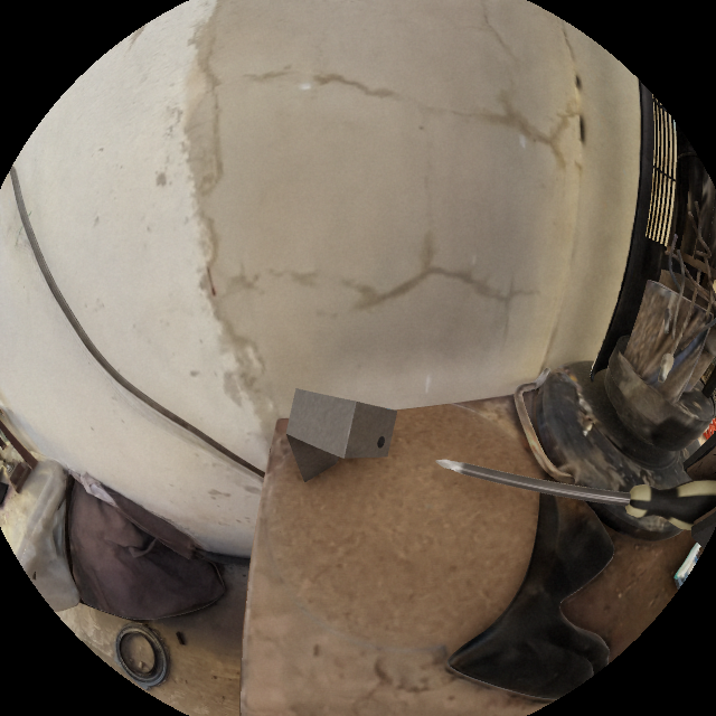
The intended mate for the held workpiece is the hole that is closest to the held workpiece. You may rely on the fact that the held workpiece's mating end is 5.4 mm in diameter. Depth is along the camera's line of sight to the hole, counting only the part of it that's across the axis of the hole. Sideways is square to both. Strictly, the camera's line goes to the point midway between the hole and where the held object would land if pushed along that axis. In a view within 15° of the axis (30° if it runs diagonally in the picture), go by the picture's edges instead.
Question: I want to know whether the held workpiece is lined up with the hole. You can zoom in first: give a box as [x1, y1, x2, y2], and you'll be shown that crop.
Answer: [320, 360, 510, 550]
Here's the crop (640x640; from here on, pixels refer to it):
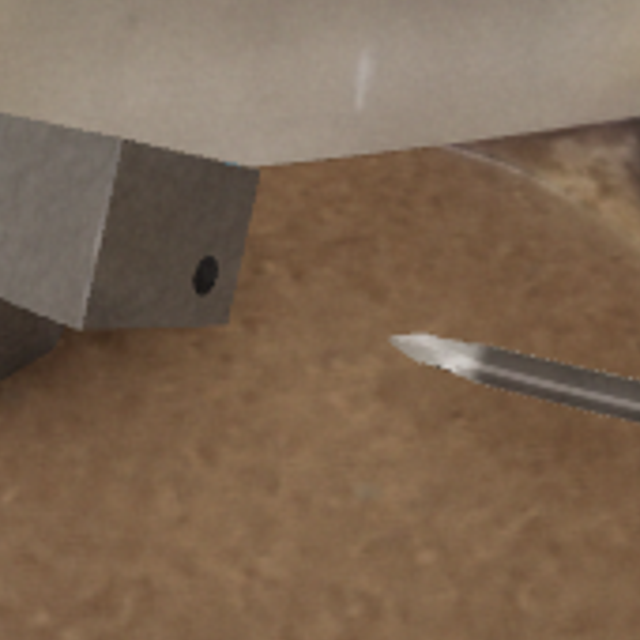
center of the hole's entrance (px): (205, 275)
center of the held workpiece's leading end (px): (391, 339)
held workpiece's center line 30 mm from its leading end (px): (595, 391)
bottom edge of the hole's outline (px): (199, 295)
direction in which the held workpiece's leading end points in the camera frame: [-0.75, -0.08, 0.66]
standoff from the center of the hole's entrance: 33 mm
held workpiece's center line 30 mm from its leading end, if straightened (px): (596, 386)
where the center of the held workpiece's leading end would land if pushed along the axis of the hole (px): (204, 287)
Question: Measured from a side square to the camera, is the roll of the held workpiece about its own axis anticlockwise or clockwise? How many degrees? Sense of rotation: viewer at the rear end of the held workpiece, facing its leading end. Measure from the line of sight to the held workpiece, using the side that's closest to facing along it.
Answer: Hard to tell from this view: probably between 23.0° clockwise and 23.0° anticlockwise. I'd look again from closer, or from another side.
